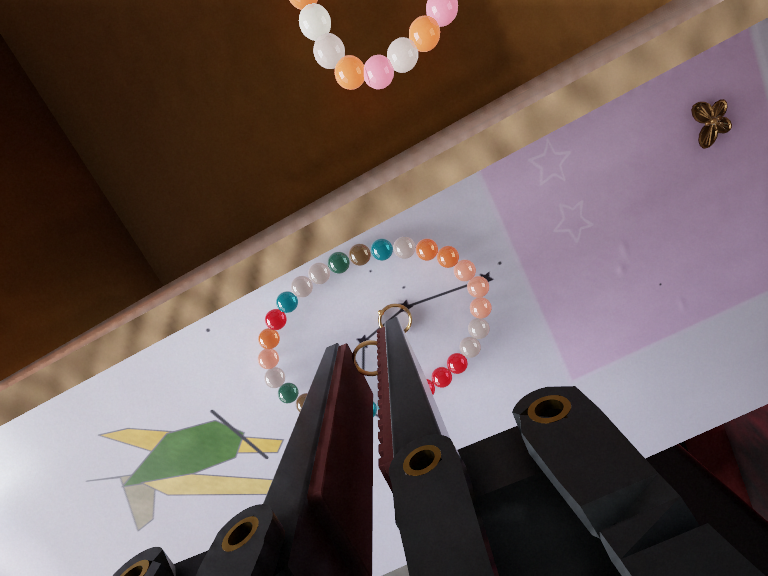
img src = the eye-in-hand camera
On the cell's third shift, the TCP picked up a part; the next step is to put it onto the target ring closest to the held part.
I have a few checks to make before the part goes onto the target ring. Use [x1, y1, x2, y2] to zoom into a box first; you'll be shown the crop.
[310, 270, 430, 390]
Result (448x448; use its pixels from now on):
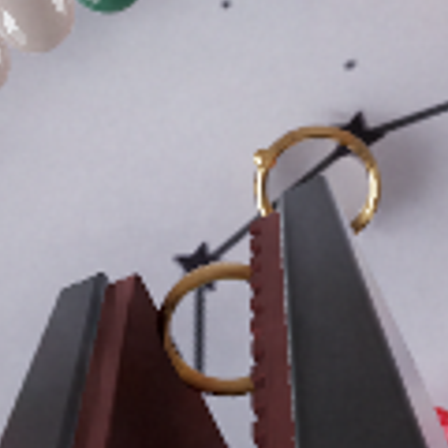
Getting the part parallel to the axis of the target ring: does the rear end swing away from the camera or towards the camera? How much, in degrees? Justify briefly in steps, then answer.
Leading end at (230, 320)
10 mm back along its center line: (232, 375)
If it were straight, that would be at (230, 369)
The difference has a component of 6.2 px away from the camera
At about 11.2 px/mm, that's 6.2 / 11.2 = 0.6 mm
Its rear end leans asin(0.6 / 10) = 3° that way, so its leading end points towards the camera
Answer: towards, 3°
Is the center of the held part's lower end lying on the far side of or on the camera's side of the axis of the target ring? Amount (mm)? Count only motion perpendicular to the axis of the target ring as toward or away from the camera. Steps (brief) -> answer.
Leading end at (230, 320), target ring at (314, 188)
Gap along the axis ≈ 17.4 mm
Pushed straight on, it lands at (231, 250)
Its miss has a component of 56.5 px away from the camera
Scale that way ≈ 9.59 px/mm
Offset = 56.5 / 9.59 = 5.9 mm
Answer: far side, 5.9 mm
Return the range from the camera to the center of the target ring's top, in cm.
15.6 cm
